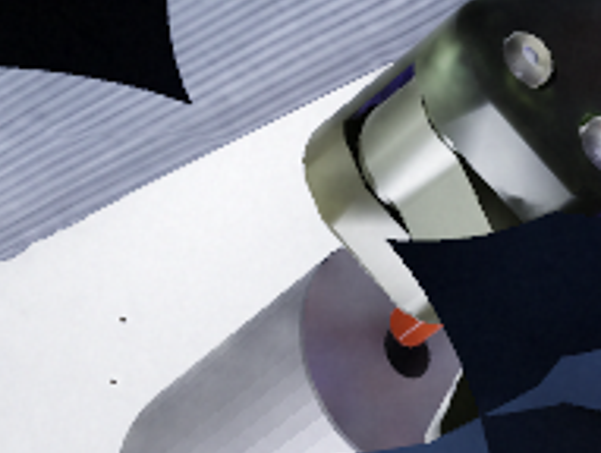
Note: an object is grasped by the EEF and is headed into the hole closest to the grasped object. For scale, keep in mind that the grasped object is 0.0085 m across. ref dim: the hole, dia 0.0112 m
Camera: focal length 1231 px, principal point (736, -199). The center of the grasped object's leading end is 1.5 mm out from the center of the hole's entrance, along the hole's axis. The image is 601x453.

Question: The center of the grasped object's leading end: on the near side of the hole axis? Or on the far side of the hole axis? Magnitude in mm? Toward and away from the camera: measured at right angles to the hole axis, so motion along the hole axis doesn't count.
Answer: 1.7 mm to the far side
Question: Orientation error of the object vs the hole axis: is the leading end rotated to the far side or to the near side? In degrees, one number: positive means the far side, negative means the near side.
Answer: 0
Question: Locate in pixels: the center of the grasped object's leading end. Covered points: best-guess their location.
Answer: (406, 326)
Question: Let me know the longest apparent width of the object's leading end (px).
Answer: 44
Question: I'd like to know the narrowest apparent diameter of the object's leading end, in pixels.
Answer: 31
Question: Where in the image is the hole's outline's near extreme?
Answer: (390, 364)
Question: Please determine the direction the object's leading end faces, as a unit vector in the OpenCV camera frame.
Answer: [-0.73, 0.62, 0.29]
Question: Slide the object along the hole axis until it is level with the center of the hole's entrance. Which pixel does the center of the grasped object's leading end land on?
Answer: (401, 330)
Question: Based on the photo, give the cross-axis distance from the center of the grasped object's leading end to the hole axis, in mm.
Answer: 4.2
